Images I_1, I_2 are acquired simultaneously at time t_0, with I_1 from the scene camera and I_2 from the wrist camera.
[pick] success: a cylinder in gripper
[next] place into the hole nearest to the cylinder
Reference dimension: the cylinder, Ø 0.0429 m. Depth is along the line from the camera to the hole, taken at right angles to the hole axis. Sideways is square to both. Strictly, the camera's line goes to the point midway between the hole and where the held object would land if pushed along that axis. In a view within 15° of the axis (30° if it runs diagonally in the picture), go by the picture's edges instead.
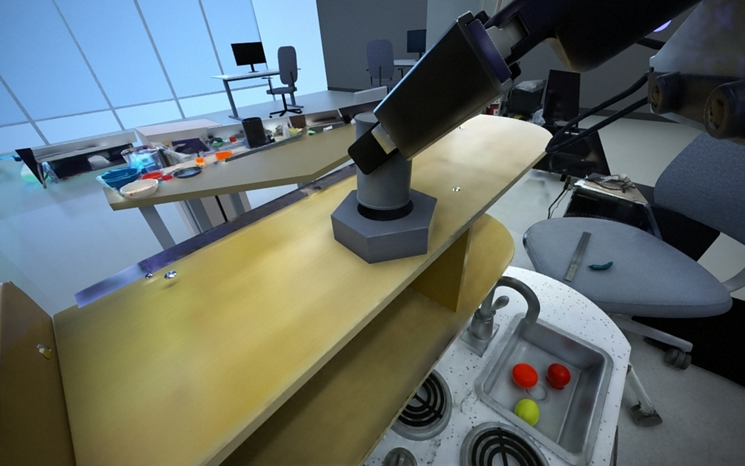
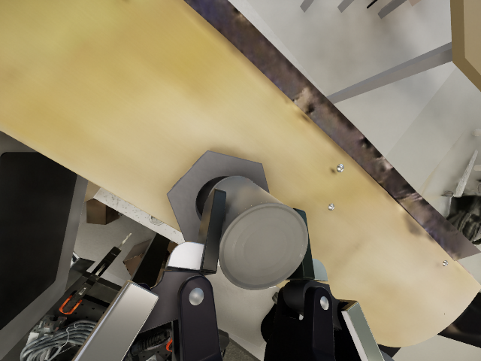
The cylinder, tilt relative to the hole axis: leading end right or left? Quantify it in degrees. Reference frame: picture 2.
0°
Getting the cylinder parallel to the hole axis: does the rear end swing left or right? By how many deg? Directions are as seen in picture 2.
0°
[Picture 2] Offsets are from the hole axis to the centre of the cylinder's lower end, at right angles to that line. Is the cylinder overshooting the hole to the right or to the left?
right
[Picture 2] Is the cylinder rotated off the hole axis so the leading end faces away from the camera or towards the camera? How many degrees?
Towards, 4°
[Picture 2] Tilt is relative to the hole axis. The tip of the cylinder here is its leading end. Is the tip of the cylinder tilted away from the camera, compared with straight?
No
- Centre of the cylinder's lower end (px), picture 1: (383, 197)
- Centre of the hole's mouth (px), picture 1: (385, 206)
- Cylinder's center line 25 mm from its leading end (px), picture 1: (384, 167)
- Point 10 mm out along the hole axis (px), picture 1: (384, 194)
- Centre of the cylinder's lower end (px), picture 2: (235, 202)
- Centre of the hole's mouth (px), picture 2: (224, 204)
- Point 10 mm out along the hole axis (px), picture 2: (226, 208)
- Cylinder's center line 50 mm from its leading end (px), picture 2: (257, 235)
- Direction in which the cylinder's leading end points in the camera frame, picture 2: [-0.25, -0.21, 0.94]
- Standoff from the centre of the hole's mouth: 3.6 mm
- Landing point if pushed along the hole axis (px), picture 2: (234, 201)
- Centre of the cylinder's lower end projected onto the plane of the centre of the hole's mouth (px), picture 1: (383, 201)
